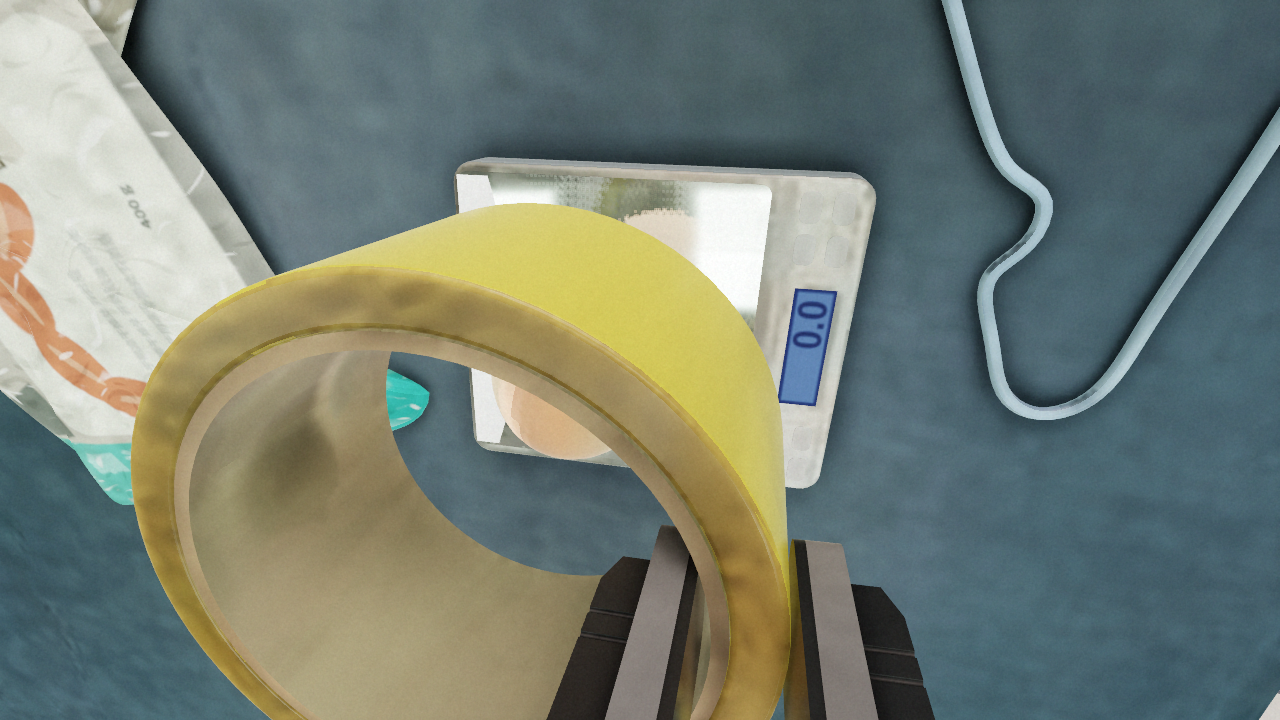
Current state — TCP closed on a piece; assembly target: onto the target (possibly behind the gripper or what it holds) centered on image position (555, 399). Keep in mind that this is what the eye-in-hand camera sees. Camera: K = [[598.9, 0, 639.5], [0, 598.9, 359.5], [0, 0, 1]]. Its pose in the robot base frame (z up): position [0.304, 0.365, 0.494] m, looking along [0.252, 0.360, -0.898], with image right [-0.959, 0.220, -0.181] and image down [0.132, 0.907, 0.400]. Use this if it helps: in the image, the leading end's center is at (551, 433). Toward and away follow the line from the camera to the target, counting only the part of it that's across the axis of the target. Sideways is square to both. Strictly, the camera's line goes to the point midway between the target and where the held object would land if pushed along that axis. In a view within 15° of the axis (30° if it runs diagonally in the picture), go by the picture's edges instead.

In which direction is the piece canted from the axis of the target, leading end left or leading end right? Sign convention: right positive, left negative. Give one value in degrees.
1

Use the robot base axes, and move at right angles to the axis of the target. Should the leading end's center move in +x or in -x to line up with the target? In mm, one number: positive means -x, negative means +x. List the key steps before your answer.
Move right ≈ -3.5 mm, along [-0.71, 0.70, 0.00]
Move away from the camera ≈ 2.6 mm, along [0.70, 0.71, 0.00]
x: -3.5 × -0.71 + 2.6 × 0.7 = 4.3 mm
Answer: -4.3

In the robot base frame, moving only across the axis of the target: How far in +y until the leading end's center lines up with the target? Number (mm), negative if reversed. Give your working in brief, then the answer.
Move right ≈ -3.5 mm, along [-0.71, 0.70, 0.00]
Move away from the camera ≈ 2.6 mm, along [0.70, 0.71, 0.00]
y: -3.5 × 0.7 + 2.6 × 0.71 = -0.6 mm
Answer: -0.6

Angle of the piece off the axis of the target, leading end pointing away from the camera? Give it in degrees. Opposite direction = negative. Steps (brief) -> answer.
Leading end at (551, 433)
50 mm back along its center line: (442, 595)
If it were straight, that would be at (447, 601)
The difference has a component of 2.5 px toward the camera
At about 4.5 px/mm, that's 2.5 / 4.5 = 0.6 mm
Its rear end leans asin(0.6 / 50) = 1° that way, so its leading end points away from the camera
Answer: 1

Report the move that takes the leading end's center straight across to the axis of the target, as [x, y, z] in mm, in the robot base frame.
[4.3, -0.6, 0.0]

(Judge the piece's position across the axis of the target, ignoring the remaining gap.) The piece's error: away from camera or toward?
Toward the camera.

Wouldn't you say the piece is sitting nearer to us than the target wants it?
Yes

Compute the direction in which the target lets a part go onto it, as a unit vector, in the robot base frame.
[0.00, 0.00, -1.00]

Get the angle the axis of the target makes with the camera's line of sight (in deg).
33°

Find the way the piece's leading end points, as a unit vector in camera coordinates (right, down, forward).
[0.19, -0.38, 0.90]

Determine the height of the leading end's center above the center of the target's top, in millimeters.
16.5 mm

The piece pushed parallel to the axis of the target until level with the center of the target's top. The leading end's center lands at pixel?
(571, 399)
